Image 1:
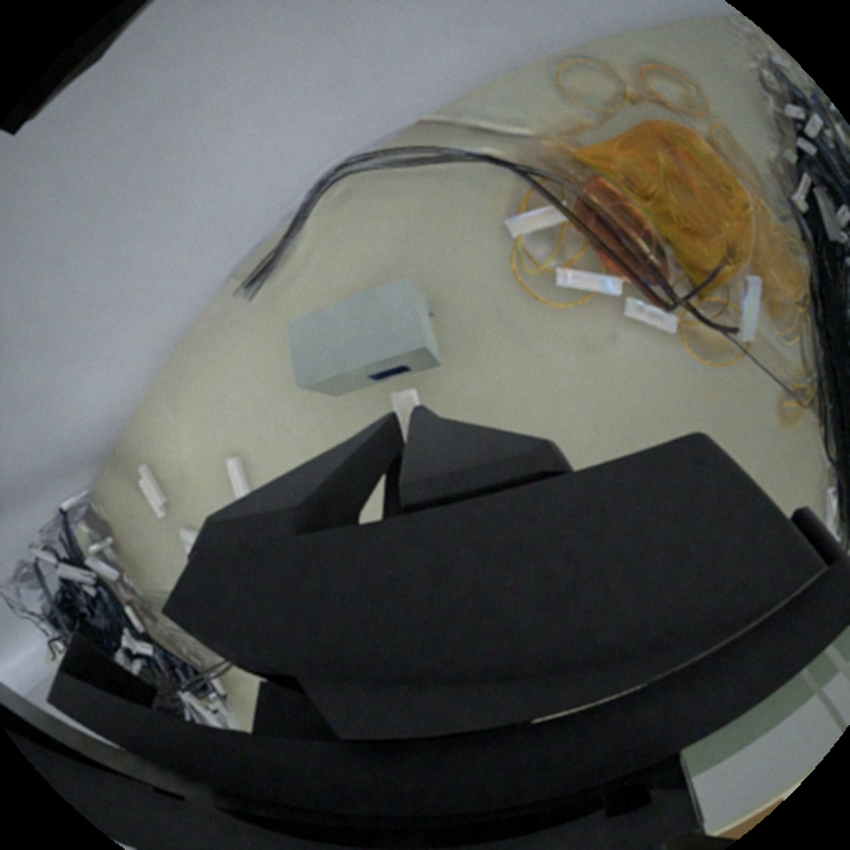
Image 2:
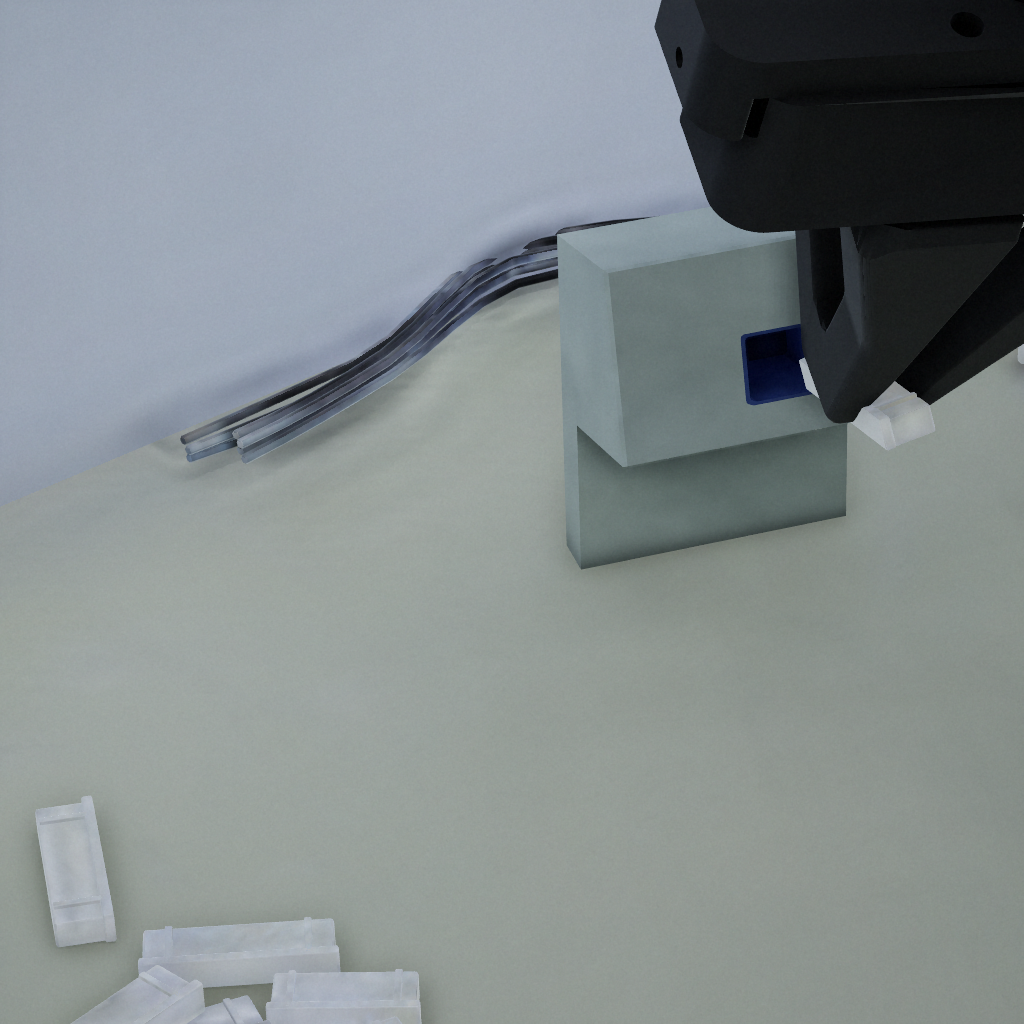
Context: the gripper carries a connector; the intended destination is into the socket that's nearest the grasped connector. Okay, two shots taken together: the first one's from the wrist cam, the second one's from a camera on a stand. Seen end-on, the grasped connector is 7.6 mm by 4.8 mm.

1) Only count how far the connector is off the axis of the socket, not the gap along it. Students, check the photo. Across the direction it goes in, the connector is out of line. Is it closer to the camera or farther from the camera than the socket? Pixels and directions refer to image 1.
Closer
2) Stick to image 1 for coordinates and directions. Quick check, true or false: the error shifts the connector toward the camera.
True
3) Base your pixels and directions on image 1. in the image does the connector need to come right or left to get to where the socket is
left
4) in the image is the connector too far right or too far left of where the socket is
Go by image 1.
too far right
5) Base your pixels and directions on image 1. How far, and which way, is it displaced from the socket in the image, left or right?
3 mm right
